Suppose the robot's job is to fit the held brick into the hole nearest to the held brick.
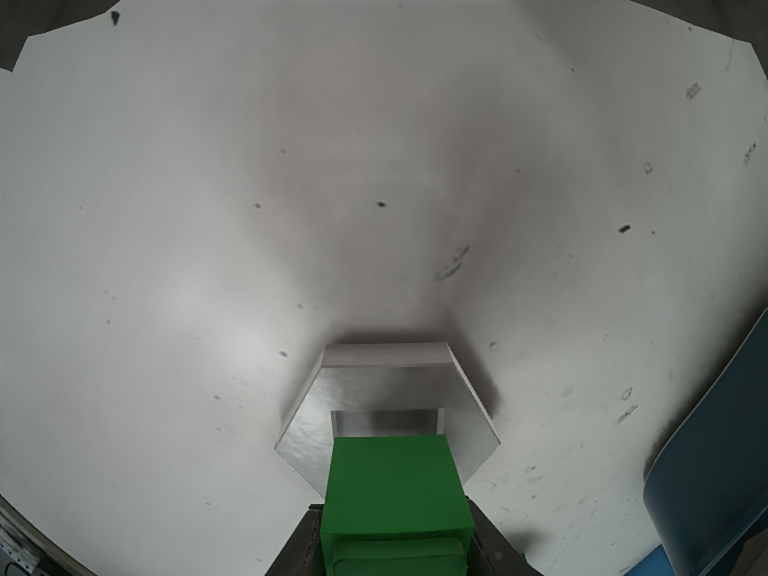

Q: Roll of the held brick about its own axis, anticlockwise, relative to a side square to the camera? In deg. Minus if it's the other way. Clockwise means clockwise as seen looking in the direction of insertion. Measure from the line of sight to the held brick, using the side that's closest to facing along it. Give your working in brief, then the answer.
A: Across its leading end, its midline runs from (337,479) to (442,476)
Square to the camera, that would run from (338,481) to (442,474)
So it's rolled about 3° clockwise
=> -3

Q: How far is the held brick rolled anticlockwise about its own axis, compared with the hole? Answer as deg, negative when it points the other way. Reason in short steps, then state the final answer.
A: Across its leading end, its midline runs from (337,479) to (442,476)
Matched to the hole, that would run from (337,479) to (442,475)
So it's rolled about 0°
=> 0

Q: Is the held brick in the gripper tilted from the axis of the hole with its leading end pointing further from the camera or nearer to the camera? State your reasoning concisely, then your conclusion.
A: Leading end at (390,478)
30 mm back along its center line: (395,551)
If it were straight, that would be at (394,560)
The difference has a component of 7.9 px nearer to the camera
At about 2.03 px/mm, that's 7.9 / 2.03 = 3.9 mm
Its tail end leans asin(3.9 / 30) = 7° that way, so its leading end points further from the camera
=> further

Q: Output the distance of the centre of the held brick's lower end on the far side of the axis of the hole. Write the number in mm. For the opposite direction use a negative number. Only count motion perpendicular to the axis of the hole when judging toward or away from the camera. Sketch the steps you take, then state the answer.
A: Leading end at (390,478), hole at (388,452)
Gap along the axis ≈ 7.4 mm
Pushed straight in, it lands at (389,462)
Its miss has a component of 10.4 px further from the camera
Scale that way ≈ 2.26 px/mm
Offset = 10.4 / 2.26 = 4.6 mm
=> 4.6

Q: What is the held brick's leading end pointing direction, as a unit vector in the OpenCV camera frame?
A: [-0.03, -0.18, 0.98]

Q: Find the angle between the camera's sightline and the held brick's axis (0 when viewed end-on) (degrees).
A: 39 degrees

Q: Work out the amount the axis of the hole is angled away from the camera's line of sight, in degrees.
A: 42 degrees
